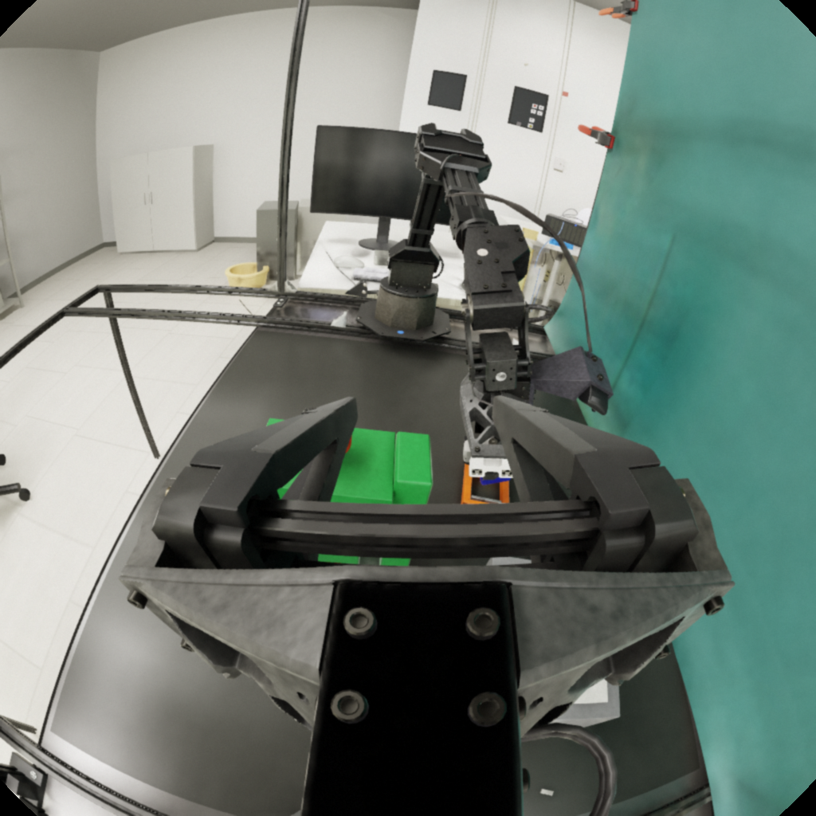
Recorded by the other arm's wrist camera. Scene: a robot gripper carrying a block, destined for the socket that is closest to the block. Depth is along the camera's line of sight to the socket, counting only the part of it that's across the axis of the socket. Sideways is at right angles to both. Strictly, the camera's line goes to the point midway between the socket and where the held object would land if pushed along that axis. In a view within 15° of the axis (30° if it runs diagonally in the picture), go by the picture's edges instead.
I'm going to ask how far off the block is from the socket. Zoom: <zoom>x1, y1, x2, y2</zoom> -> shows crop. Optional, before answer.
<zoom>440, 440, 540, 540</zoom>
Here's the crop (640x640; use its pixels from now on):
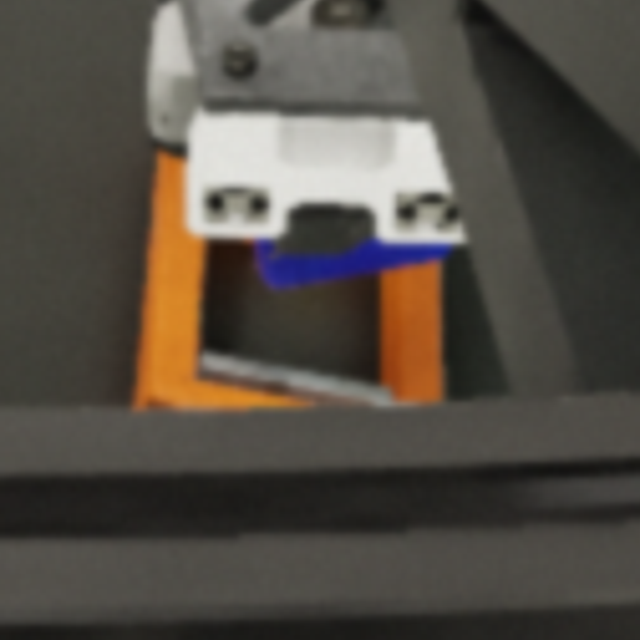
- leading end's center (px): [346, 202]
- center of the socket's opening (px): [302, 300]
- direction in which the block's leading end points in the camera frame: [0.24, 0.71, 0.66]
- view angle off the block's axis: 36 deg
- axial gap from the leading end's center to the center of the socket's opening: 31.1 mm
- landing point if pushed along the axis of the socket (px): [303, 299]
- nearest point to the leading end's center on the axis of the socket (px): [344, 203]
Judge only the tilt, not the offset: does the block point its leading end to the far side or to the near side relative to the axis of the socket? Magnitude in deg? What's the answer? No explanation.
14 deg to the far side
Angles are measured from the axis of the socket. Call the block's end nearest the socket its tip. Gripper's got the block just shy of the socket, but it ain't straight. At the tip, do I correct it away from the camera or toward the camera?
Toward
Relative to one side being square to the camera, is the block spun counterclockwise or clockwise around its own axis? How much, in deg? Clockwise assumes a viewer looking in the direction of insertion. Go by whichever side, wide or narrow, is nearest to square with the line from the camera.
3 deg counterclockwise
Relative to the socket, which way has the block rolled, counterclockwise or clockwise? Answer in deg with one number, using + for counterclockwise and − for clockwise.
+10
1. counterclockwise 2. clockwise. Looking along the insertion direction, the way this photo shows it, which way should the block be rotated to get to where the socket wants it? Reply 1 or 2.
2
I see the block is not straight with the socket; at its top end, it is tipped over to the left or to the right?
It is tipped to the left.
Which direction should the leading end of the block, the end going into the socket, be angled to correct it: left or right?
left
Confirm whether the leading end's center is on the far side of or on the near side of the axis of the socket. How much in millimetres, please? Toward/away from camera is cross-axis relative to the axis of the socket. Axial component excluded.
0.4 mm to the far side
